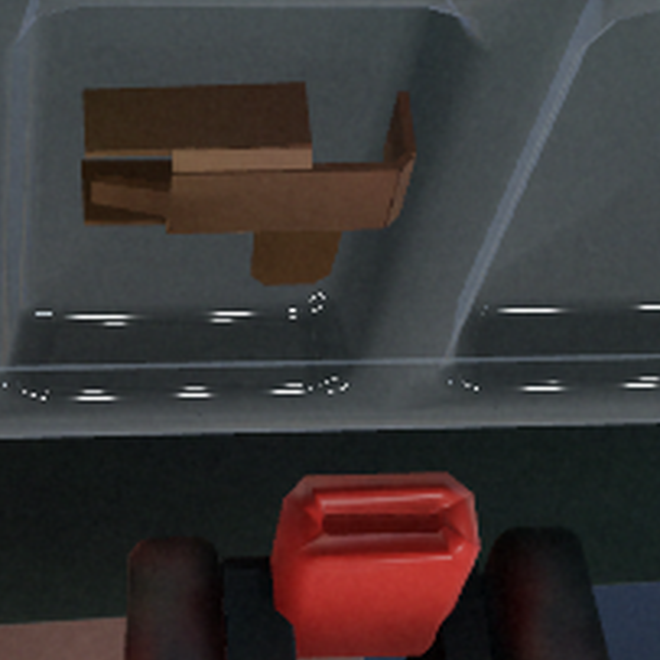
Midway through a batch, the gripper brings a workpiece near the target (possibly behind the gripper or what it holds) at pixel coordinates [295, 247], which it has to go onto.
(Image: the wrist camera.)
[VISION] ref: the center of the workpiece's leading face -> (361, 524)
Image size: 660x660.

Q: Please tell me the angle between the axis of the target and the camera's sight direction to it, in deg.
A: 60
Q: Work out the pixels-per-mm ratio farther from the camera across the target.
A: 9.8
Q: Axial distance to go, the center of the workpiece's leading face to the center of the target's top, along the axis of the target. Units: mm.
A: 18.2 mm
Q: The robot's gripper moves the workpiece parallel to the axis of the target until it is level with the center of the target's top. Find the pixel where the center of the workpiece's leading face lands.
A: (319, 178)
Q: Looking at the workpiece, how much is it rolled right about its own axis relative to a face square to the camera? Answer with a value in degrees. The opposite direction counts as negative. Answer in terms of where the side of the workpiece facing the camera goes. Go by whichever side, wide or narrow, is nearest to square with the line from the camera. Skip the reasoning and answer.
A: 9
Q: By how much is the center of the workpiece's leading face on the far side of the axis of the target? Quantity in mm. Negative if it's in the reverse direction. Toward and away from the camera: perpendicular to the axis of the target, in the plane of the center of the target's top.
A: -6.3
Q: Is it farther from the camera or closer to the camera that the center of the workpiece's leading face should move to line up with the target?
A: Farther
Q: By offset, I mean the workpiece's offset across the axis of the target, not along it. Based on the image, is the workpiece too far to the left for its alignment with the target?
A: No
